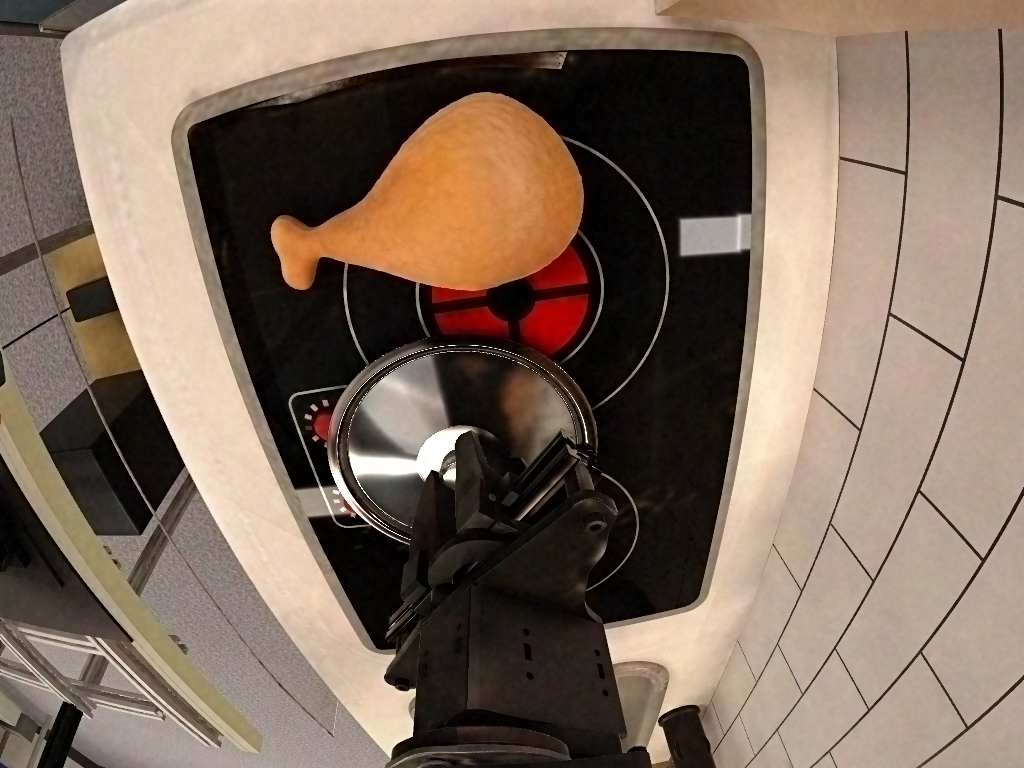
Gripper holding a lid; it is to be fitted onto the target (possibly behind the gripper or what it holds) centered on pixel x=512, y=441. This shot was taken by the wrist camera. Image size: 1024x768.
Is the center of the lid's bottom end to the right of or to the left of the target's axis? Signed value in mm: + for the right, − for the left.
-18.9
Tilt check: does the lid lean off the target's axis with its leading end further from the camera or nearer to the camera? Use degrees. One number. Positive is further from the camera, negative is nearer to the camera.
-1
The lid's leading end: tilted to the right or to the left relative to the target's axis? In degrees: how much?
left, 1°
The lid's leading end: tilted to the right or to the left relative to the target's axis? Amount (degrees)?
left, 1°
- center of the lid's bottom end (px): (462, 455)
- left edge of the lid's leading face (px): (347, 463)
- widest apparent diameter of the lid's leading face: 234 px
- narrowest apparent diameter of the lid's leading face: 190 px
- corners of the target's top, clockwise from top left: (182, 127), (749, 54), (698, 604), (376, 650)
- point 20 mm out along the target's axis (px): (517, 474)
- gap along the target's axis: 4.4 mm
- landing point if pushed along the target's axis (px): (462, 448)
